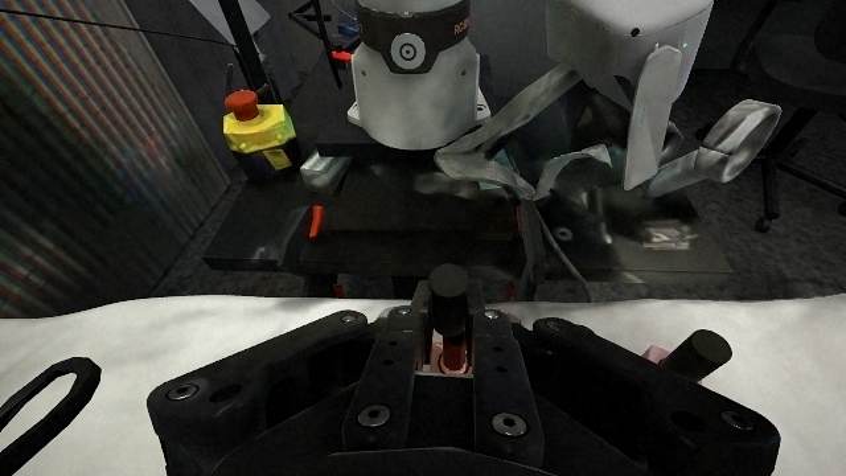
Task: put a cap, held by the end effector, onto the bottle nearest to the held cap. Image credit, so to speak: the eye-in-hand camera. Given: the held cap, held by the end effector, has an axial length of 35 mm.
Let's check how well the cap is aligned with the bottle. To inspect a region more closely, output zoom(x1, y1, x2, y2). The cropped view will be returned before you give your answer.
zoom(380, 240, 520, 380)
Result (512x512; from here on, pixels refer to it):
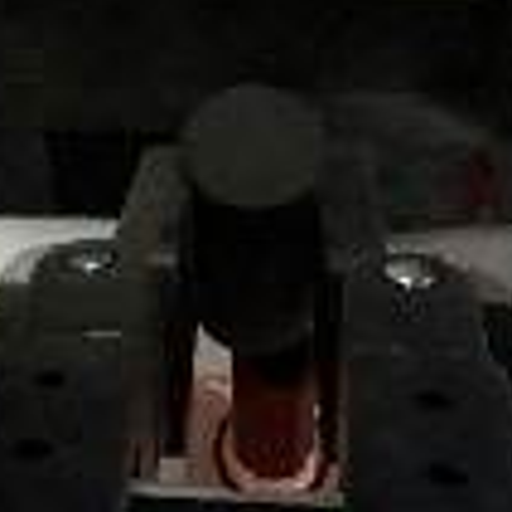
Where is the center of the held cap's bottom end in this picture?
x=254, y=295
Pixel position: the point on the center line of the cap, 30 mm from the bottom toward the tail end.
x=253, y=167
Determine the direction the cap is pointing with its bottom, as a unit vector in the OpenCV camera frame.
[0.06, 0.66, 0.75]
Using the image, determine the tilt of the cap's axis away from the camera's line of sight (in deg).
28°
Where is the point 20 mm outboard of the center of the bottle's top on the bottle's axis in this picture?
x=278, y=284
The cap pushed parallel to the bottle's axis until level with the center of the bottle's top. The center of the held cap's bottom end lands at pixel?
x=253, y=341
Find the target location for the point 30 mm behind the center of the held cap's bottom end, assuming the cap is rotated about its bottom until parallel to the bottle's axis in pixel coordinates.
x=255, y=166
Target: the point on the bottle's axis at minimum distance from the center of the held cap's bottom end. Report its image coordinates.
x=277, y=311
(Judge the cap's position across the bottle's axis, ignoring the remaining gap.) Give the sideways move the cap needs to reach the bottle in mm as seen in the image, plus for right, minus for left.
+3.1 mm
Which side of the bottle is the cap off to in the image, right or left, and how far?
Left, 3.1 mm
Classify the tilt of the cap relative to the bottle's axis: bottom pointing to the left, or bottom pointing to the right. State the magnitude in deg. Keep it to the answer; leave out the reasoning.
0°
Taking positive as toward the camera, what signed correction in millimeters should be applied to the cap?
+2.1 mm
